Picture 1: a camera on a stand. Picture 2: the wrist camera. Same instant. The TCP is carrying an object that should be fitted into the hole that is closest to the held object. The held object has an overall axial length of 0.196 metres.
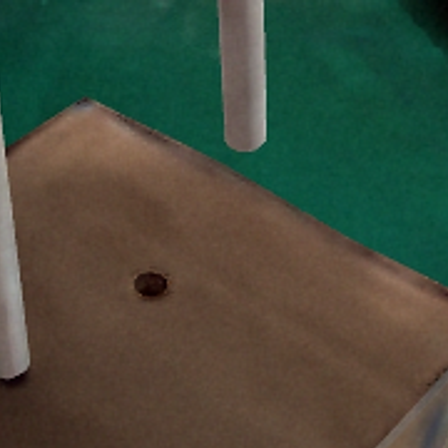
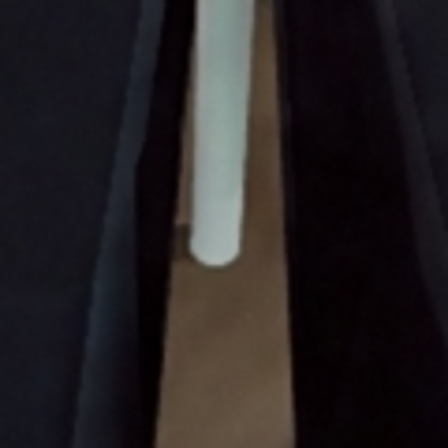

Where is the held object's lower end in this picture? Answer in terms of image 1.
(245,143)

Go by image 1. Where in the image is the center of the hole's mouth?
(150,284)

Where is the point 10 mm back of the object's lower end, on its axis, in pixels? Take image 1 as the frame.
(243,69)

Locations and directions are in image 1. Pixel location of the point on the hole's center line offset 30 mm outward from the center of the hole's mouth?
(161,95)

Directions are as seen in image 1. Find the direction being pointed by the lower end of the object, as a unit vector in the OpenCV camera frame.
[0.16, 0.67, 0.72]

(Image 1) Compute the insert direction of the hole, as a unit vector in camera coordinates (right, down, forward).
[0.03, 0.65, 0.76]

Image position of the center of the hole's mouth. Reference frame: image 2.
(184,240)

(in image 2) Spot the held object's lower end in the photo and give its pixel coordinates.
(215,249)

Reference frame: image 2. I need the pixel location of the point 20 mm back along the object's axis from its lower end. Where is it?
(219,149)

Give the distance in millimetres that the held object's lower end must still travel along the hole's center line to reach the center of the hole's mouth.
22.3 mm

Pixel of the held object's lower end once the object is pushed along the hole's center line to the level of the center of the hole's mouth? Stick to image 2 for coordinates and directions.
(211,317)

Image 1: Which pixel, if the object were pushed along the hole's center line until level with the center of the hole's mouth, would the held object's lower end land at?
(228,277)

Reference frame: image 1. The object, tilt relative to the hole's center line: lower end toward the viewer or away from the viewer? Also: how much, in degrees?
1° toward

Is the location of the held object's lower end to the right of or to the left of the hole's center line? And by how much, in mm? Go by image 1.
10.0 mm right

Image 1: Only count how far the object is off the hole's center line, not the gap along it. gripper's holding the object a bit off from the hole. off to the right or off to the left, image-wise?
to the right

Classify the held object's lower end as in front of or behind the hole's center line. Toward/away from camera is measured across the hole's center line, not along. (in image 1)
Behind
